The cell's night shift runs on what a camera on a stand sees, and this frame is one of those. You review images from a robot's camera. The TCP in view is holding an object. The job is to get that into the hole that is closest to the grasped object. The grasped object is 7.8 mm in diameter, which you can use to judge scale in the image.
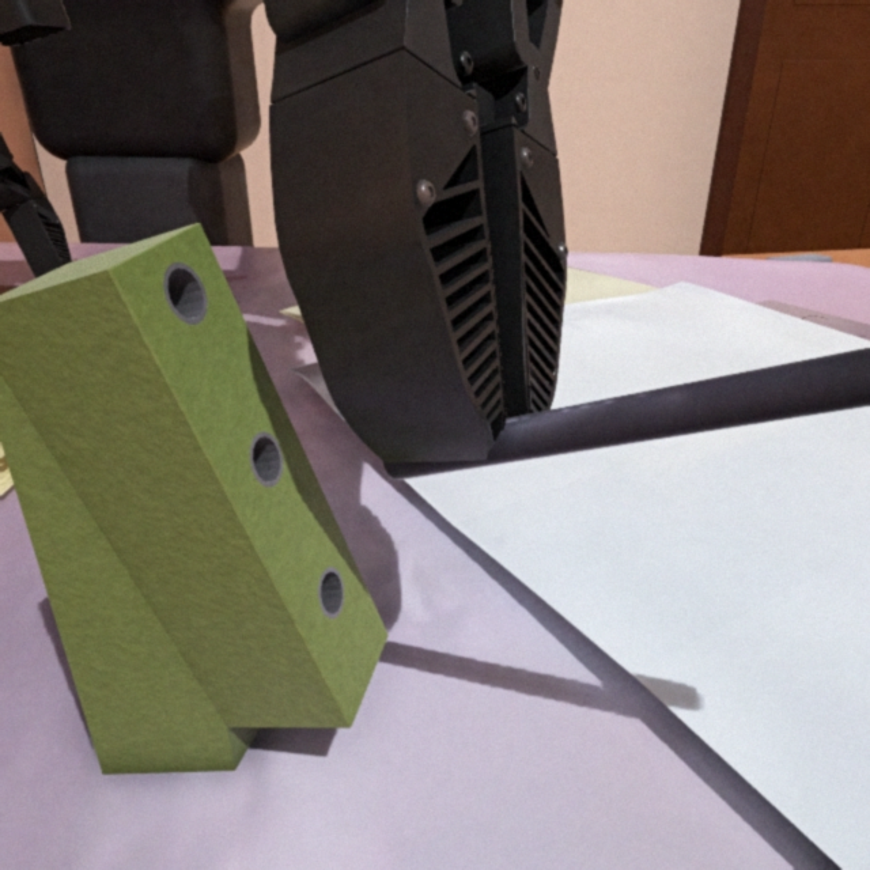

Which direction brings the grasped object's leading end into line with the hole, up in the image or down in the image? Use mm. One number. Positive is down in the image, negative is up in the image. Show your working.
Leading end at (392, 460), hole at (266, 459)
Gap along the axis ≈ 24.0 mm
Pushed straight in, it lands at (290, 475)
Its miss has a component of 19.6 px down in the image
Scale that way ≈ 4.83 px/mm
Offset = 19.6 / 4.83 = 4.1 mm
=> -4.1

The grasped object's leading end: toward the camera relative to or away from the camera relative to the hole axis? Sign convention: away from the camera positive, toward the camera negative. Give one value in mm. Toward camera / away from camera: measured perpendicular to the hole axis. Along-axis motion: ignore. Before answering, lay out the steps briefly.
Leading end at (392, 460), hole at (266, 459)
Gap along the axis ≈ 24.0 mm
Pushed straight in, it lands at (290, 475)
Its miss has a component of 20.7 px away from the camera
Scale that way ≈ 2.75 px/mm
Offset = 20.7 / 2.75 = 7.5 mm
=> 7.5

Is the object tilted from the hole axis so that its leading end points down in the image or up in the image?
Down

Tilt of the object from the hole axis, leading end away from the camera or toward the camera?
Away
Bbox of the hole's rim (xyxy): [253, 437, 280, 481]
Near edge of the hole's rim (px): (253, 461)
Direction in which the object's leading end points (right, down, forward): [-0.83, 0.16, 0.54]
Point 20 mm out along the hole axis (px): (354, 445)
